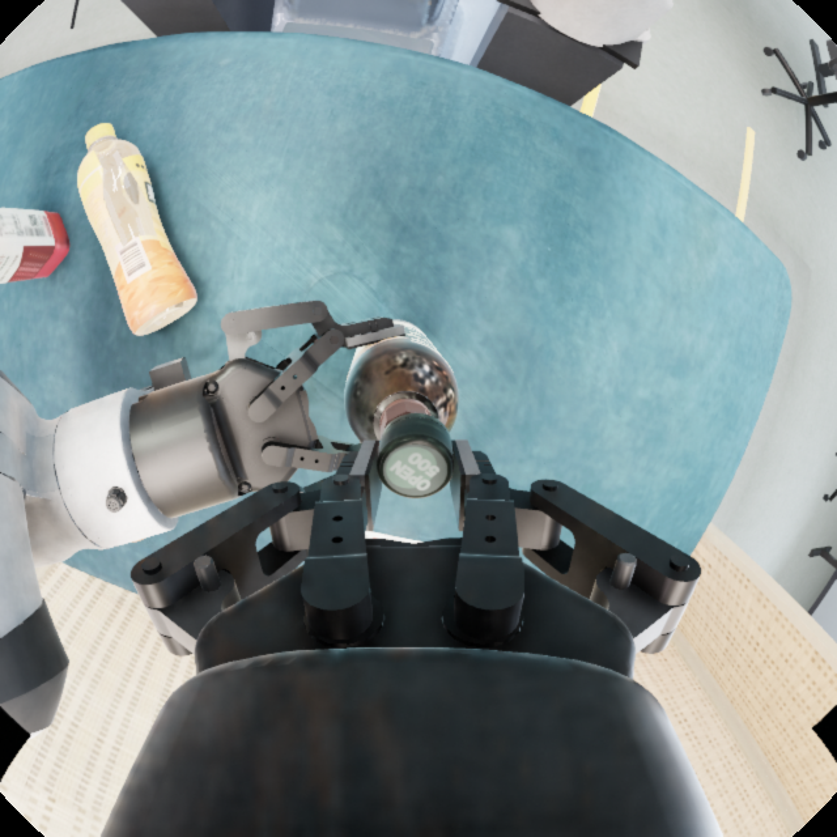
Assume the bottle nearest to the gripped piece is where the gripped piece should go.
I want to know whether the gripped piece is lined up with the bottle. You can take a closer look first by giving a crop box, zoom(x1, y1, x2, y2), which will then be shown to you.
zoom(340, 380, 480, 520)
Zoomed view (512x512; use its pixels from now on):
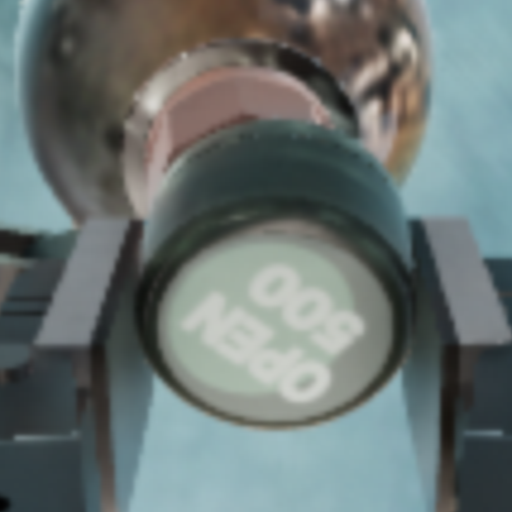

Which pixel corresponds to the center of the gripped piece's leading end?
(277, 232)

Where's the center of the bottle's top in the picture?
(253, 210)

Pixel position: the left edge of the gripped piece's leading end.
(151, 252)

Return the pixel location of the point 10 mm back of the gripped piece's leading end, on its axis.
(277, 281)

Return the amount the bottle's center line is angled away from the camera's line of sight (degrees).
23

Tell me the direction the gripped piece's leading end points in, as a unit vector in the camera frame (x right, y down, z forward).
[0.00, -0.48, 0.88]

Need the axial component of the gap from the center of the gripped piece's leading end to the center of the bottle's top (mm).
7.0

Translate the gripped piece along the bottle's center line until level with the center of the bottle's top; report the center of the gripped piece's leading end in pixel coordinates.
(271, 208)

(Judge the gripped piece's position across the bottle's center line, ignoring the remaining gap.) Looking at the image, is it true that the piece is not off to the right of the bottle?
No

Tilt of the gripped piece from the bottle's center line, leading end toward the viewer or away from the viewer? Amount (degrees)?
7° toward

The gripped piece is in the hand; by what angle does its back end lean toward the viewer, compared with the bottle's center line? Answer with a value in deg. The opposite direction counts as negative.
-7

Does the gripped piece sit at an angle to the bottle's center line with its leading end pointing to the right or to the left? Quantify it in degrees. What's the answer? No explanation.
8° right
